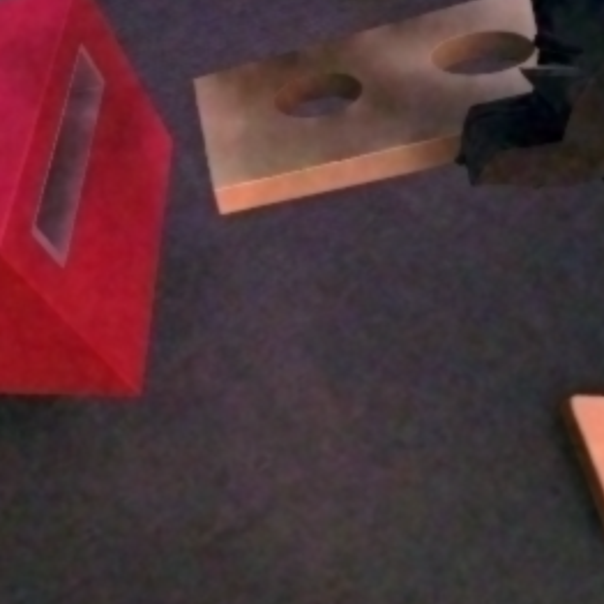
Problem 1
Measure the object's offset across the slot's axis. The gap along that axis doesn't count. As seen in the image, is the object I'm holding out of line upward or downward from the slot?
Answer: downward
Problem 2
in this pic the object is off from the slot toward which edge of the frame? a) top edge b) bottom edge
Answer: b
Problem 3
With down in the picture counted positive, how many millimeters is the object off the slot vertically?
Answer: 2.3 mm
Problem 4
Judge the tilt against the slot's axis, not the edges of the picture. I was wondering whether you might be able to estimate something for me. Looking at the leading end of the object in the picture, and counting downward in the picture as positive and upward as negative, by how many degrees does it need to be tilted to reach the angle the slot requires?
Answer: -4°
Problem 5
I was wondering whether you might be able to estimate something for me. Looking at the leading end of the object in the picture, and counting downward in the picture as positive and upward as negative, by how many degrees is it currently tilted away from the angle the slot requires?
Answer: +4°
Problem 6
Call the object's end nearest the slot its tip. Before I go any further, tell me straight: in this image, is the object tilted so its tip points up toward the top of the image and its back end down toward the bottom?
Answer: No
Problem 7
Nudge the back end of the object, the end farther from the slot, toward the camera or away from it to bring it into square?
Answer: Toward the camera
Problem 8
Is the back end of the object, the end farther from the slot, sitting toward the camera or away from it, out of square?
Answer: Away from it
